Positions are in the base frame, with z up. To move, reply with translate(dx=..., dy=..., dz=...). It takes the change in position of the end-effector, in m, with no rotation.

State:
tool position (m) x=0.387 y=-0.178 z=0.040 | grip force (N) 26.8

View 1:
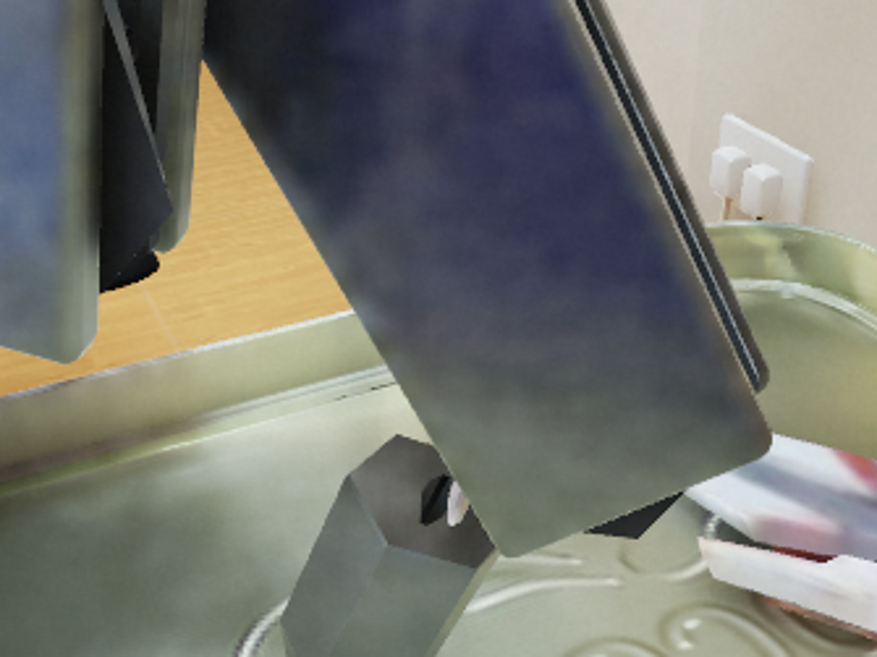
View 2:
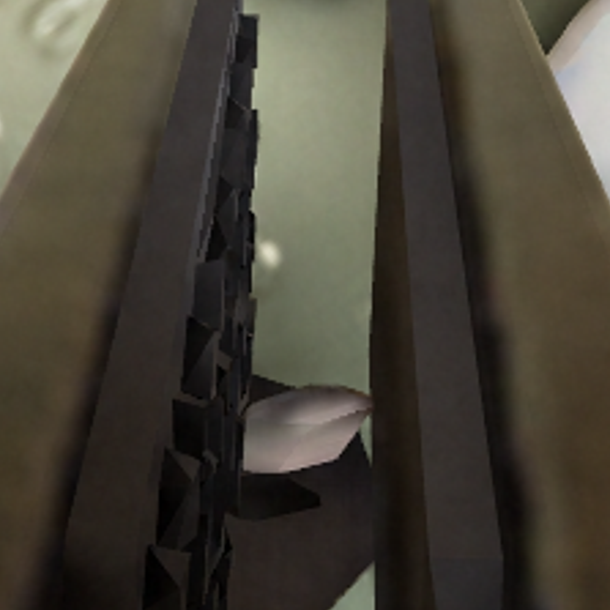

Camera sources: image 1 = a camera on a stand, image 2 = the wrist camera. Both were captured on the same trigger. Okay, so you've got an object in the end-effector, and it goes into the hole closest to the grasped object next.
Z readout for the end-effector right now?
0.040 m

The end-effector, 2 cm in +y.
translate(dx=0.000, dy=0.020, dz=0.000)

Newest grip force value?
26.8 N
